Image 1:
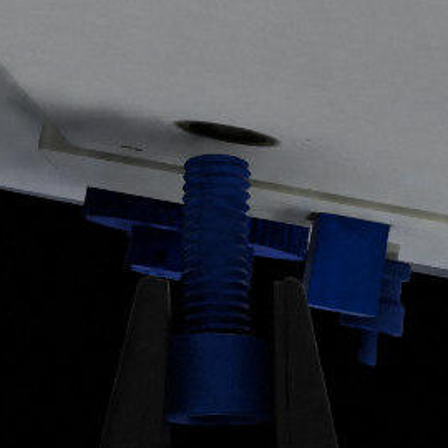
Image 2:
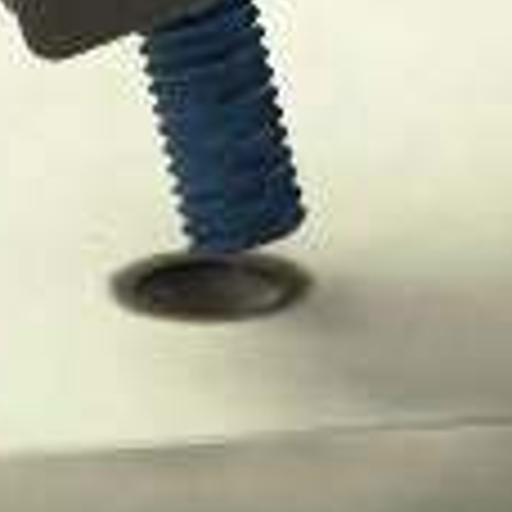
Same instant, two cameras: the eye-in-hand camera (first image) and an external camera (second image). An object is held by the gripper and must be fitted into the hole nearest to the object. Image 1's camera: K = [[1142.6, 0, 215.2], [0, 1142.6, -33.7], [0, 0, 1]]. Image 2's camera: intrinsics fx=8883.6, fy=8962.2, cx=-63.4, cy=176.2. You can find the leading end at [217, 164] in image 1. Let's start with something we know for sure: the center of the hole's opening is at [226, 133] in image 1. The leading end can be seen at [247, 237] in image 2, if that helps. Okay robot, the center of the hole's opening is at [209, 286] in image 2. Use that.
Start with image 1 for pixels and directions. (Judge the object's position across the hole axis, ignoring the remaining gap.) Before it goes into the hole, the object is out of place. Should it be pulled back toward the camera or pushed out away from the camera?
Pulled back

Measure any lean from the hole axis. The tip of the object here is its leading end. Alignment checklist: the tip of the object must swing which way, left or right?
right

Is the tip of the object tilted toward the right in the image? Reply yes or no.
no

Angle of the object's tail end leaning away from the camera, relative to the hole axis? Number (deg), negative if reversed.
-11

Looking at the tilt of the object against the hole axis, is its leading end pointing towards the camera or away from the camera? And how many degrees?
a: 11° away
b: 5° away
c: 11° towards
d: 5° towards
a
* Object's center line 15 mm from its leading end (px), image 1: [217, 294]
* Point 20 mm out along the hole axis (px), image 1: [194, 310]
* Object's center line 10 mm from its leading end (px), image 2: [213, 83]
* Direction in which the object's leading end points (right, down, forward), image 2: [0.22, 0.95, 0.20]
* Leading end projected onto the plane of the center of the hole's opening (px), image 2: [248, 287]
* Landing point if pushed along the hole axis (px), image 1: [222, 135]

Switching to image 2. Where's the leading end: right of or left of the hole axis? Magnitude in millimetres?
2.5 mm right

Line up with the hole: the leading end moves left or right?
Left

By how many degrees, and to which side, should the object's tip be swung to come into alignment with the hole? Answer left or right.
12 degrees, left

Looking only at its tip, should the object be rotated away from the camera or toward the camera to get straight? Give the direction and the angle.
Away from the camera, 9°

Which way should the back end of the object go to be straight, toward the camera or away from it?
Toward the camera, by 9°.
